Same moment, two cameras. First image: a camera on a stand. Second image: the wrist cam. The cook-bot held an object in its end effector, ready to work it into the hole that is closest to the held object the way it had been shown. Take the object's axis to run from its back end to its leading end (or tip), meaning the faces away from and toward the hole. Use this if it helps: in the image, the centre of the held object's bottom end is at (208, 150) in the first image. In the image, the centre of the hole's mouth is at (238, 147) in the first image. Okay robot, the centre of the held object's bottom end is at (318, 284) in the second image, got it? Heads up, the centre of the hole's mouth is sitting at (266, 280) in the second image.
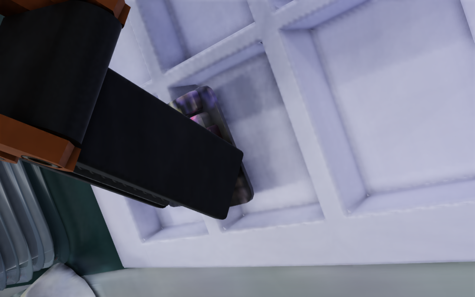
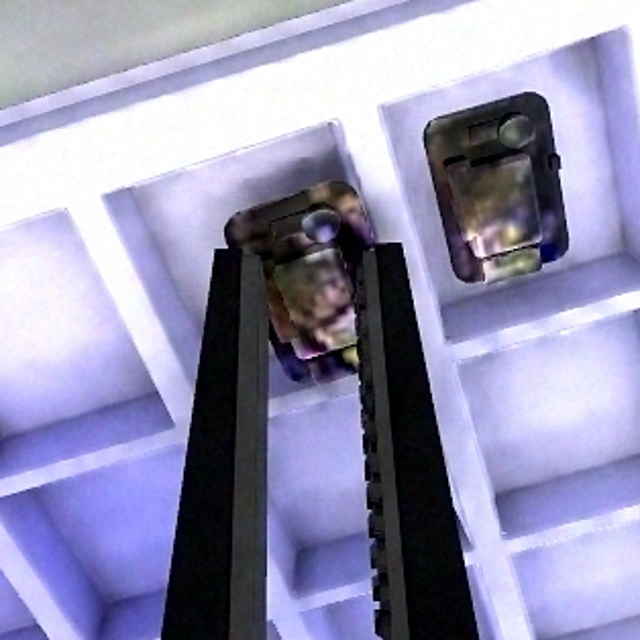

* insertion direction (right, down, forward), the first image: [0.66, -0.28, 0.69]
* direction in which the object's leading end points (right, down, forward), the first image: [0.65, -0.29, 0.70]
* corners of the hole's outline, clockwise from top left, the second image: (99, 195), (339, 117), (414, 356), (205, 418)
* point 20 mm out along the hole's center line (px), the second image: (265, 338)
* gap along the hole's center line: 4.0 mm
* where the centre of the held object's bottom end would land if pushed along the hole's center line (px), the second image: (317, 274)
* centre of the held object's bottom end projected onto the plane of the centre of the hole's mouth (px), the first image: (216, 147)
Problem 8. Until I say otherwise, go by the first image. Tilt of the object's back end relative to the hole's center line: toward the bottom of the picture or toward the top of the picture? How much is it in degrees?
down, 1 degree
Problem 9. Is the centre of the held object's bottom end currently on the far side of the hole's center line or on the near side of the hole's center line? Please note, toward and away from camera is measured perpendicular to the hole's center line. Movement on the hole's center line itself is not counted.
far side
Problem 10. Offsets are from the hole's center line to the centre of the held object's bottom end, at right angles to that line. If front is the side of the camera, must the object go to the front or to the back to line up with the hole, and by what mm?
To the front, 9.9 mm.
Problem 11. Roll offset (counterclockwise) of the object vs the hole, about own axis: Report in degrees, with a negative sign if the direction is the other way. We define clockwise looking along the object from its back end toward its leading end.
2
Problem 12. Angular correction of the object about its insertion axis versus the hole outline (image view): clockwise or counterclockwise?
clockwise
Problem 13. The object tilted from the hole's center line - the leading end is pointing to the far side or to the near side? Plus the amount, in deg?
far side, 1 degree
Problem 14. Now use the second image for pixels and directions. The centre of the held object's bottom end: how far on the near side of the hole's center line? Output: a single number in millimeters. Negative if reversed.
0.7
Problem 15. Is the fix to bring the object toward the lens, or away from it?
Away from the lens, 0.7 mm.
